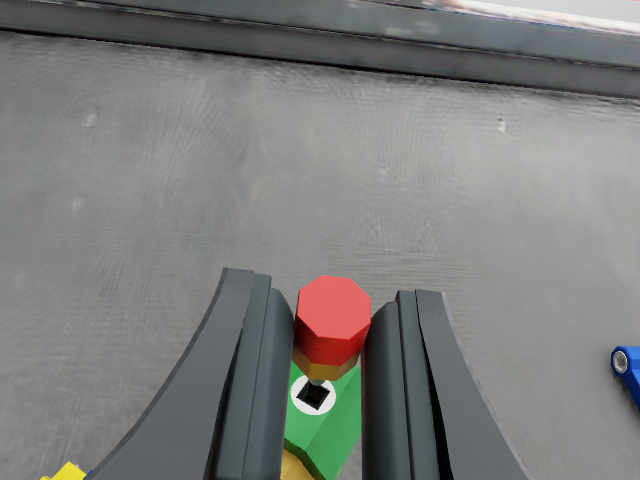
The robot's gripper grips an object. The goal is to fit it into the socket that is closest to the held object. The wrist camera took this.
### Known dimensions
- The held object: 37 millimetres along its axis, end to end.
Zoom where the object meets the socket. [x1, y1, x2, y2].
[230, 270, 430, 470]
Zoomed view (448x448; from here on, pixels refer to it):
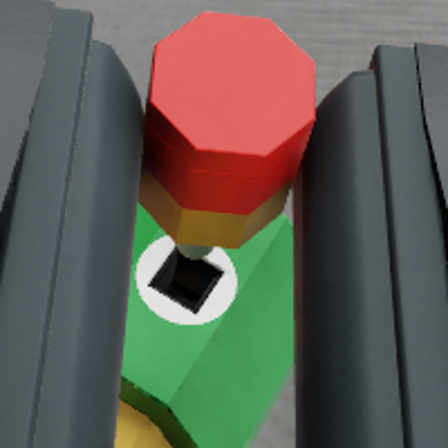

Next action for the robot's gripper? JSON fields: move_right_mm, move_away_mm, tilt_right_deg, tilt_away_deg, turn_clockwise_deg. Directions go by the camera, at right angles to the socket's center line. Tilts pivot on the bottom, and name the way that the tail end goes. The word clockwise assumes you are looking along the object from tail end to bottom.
{"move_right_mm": 0.1, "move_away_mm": 2.9, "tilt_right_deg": 0, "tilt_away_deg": 7, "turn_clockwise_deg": 0}

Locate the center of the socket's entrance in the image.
(186, 277)

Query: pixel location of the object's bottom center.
(193, 246)

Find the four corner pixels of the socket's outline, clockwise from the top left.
(178, 246), (221, 272), (195, 311), (151, 283)

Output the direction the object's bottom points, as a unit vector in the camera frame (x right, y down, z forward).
[-0.11, 0.63, 0.77]

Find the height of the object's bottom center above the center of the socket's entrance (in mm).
11.9 mm

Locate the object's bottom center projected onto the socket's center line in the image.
(199, 226)

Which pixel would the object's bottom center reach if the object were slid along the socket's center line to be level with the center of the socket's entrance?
(181, 297)

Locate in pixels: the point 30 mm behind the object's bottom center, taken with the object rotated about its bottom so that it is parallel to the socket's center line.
(232, 88)
